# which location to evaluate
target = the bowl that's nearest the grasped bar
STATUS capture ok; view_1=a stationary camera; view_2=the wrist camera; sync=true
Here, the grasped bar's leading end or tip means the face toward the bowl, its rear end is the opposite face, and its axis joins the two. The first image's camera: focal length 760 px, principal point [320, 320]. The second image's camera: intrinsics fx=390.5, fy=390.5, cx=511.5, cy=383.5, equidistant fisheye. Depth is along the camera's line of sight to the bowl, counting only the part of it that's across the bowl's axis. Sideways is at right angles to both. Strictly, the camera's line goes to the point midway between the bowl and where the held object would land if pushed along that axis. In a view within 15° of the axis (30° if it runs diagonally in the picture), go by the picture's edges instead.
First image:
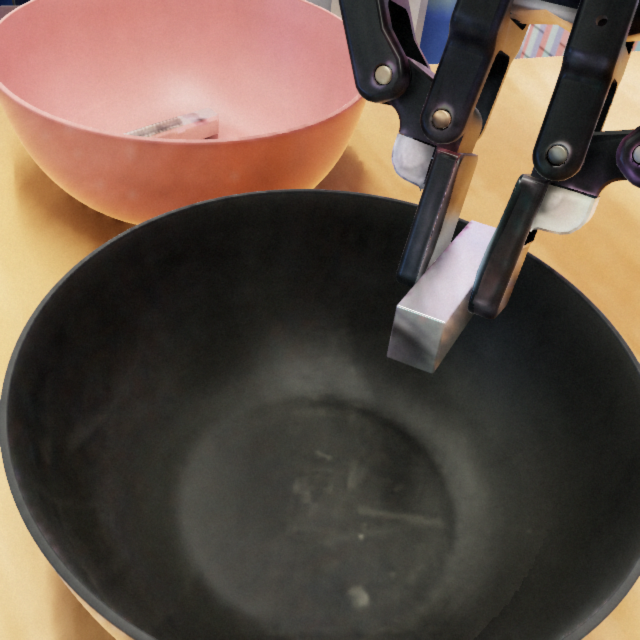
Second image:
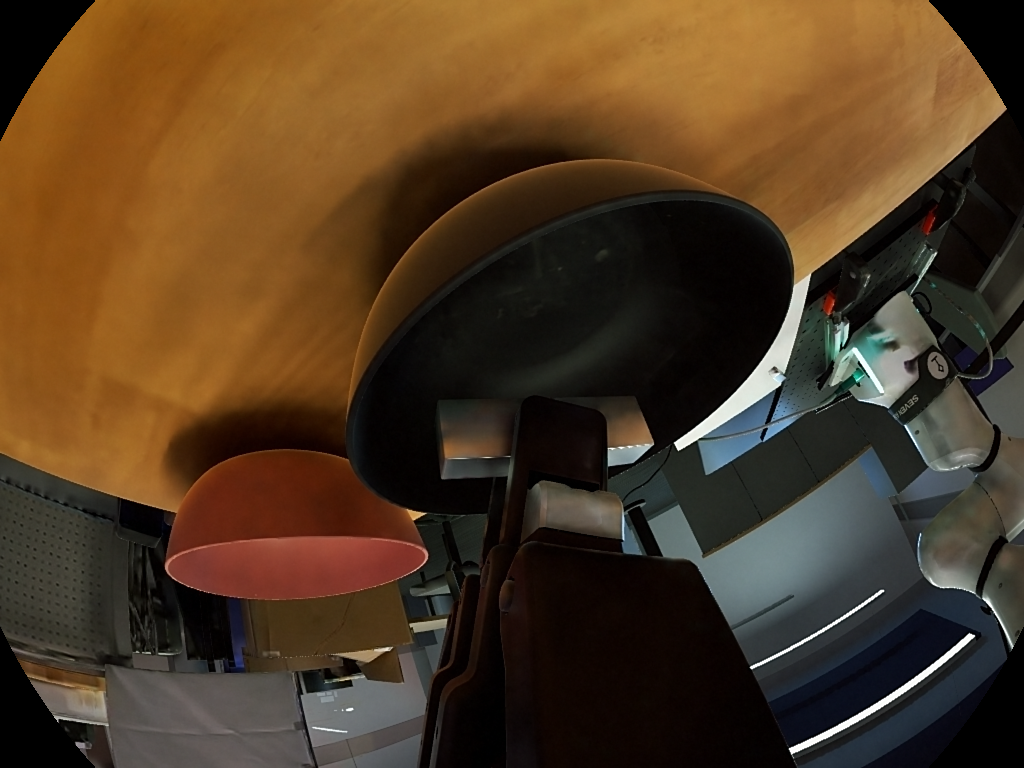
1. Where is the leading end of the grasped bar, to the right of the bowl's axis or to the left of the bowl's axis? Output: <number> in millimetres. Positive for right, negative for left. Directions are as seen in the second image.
-16.4
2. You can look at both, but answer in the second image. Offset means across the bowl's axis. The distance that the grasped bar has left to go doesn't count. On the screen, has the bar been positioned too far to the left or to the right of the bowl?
It has been positioned too far to the left.
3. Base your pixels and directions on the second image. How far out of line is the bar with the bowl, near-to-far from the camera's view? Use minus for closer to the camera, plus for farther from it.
-32.2 mm
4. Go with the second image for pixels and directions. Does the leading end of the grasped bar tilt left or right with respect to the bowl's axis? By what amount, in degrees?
8 degrees right
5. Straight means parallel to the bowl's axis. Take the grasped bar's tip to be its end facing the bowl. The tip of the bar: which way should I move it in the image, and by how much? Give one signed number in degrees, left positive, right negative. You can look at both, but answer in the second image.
8°
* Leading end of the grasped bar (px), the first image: [447, 314]
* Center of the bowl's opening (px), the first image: [341, 367]
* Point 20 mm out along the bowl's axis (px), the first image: [350, 311]
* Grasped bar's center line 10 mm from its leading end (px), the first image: [454, 284]
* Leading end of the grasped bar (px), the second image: [539, 409]
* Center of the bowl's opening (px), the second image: [601, 416]
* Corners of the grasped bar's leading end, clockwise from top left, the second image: [438, 398], [635, 394], [616, 417], [433, 424]
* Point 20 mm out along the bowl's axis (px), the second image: [626, 464]
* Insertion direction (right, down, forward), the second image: [-0.32, -0.78, 0.55]
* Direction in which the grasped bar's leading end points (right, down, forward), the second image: [-0.19, -0.82, 0.54]
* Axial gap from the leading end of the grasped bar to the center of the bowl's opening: 3.9 mm
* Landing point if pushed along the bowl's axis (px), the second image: [535, 398]
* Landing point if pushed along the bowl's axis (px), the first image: [444, 324]
